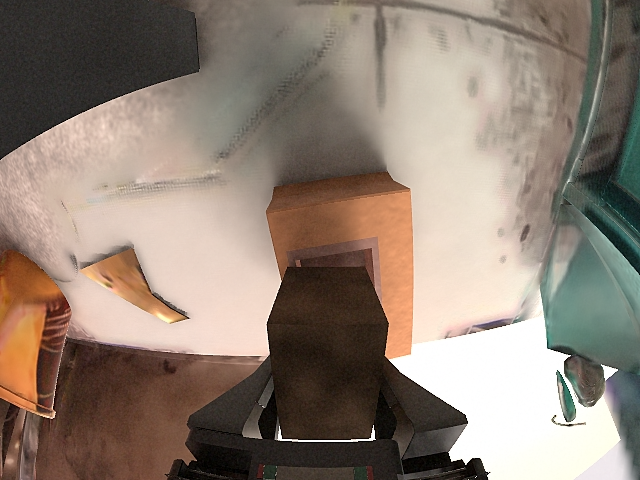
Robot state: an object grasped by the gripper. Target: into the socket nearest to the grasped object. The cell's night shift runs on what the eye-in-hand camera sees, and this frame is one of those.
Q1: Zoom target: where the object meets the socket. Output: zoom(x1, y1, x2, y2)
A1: zoom(180, 150, 440, 410)
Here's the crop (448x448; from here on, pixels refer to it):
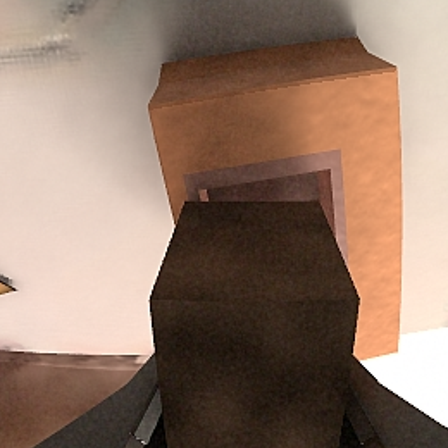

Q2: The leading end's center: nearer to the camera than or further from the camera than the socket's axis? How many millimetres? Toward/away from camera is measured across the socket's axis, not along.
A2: further, 4 mm

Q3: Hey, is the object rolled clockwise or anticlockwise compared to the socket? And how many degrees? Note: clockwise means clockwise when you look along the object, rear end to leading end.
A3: clockwise, 9°

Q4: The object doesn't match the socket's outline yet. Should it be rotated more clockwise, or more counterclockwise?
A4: It should be rotated more counterclockwise.

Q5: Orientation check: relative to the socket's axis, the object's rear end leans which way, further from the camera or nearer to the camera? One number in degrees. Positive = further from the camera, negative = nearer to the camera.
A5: -7

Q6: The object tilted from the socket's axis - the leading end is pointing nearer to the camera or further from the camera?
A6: further

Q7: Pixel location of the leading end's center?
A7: [251, 294]

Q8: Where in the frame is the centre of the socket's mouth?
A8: [277, 267]

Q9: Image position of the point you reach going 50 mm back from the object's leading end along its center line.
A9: [252, 374]

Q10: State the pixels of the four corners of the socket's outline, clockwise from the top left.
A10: [198, 190], [330, 168], [341, 327], [232, 346]

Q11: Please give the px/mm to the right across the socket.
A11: 2.4

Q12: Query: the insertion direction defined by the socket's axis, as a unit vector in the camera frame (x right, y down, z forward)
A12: [-0.06, -0.35, 0.94]

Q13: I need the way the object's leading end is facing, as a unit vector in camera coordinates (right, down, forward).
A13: [0.01, -0.24, 0.97]

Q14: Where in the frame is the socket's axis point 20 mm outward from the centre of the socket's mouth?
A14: [283, 296]

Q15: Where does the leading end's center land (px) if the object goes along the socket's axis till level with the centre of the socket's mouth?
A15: [249, 280]
